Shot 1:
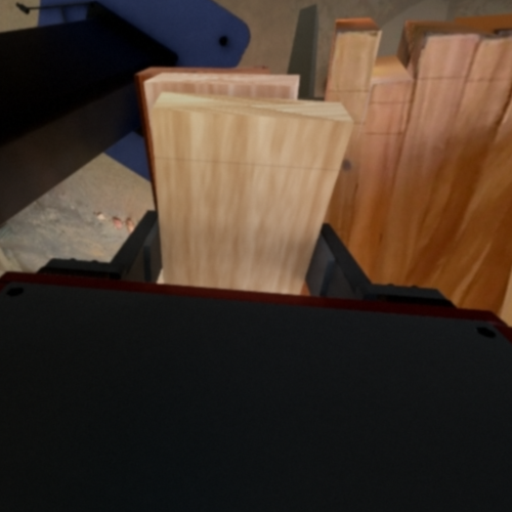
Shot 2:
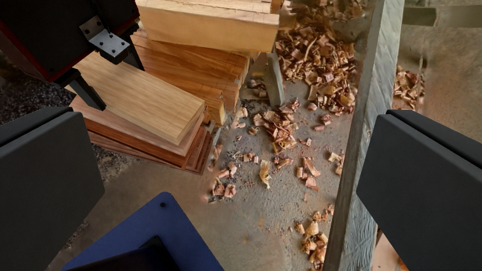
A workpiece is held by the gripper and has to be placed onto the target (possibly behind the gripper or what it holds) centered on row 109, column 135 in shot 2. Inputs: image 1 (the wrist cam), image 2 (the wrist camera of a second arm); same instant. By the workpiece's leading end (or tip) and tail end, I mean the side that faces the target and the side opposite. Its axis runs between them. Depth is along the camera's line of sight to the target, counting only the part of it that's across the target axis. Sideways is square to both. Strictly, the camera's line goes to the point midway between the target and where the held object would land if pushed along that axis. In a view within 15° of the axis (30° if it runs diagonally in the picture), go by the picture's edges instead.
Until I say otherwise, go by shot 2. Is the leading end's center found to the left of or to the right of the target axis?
Right
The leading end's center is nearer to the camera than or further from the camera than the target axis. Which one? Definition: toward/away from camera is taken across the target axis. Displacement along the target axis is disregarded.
Further
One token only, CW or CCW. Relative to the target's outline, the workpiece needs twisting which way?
CCW
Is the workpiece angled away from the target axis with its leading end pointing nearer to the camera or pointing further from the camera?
Nearer
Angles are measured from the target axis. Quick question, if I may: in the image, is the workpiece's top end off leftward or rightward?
It is off 13° rightward.
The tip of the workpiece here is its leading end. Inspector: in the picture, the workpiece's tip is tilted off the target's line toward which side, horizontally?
Left
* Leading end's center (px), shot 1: (231, 267)
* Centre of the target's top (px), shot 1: (218, 248)
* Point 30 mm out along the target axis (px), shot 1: (204, 280)
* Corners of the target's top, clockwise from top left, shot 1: (143, 81), (295, 85), (266, 355), (179, 333)
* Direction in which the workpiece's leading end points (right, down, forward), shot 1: [0.08, -0.64, 0.77]
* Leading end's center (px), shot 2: (135, 98)
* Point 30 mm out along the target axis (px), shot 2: (126, 100)
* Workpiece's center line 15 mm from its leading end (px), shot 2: (132, 92)
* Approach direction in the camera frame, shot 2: [-0.02, 0.33, 0.94]
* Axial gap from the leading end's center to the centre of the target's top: 15.2 mm
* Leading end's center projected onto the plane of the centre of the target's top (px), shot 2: (139, 103)
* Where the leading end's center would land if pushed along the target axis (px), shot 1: (237, 252)
